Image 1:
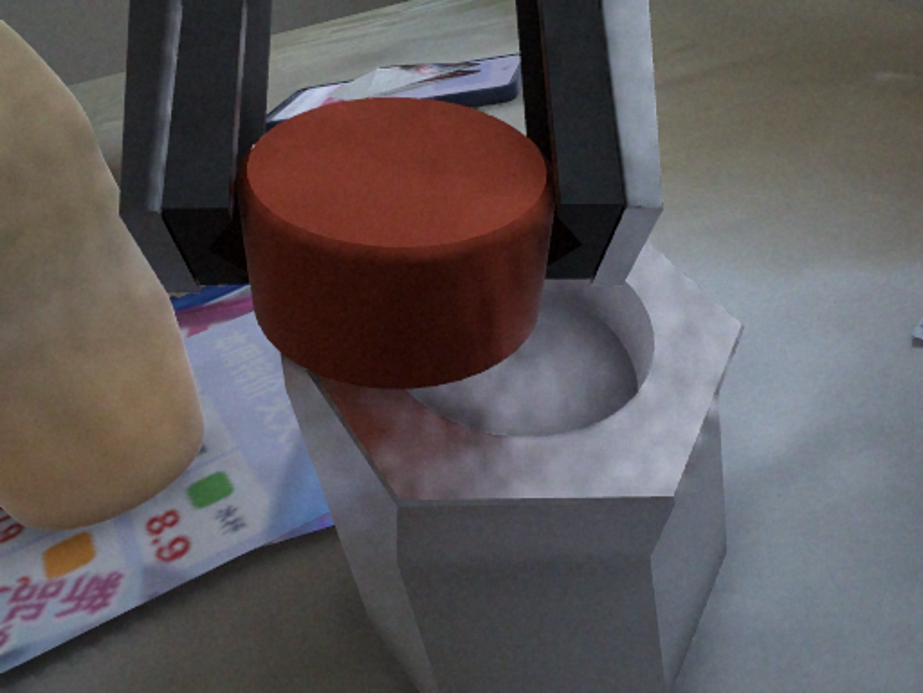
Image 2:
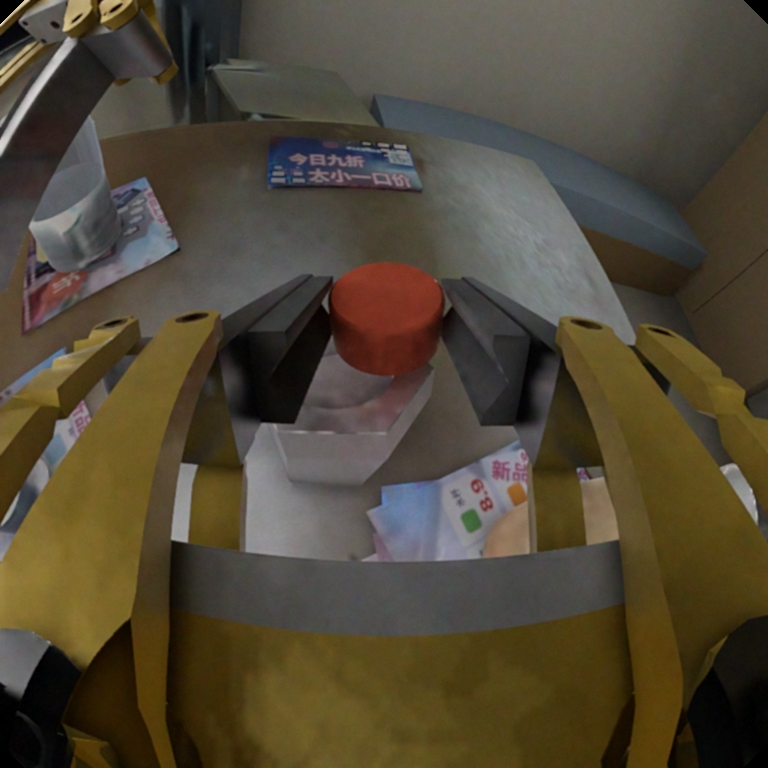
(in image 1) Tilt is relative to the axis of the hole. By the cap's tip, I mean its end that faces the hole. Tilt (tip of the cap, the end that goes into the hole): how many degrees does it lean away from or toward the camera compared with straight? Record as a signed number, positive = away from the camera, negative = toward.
-7°
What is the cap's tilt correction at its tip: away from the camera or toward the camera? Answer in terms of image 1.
The tip needs 7° away from the camera.
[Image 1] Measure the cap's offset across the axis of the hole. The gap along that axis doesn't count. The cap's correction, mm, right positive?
18 mm
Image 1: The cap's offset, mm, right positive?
-18 mm
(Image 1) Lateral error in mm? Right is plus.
-18 mm
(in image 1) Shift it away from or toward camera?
Away
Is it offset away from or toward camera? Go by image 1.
Toward
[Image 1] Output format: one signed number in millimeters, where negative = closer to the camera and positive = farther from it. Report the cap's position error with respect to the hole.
-7
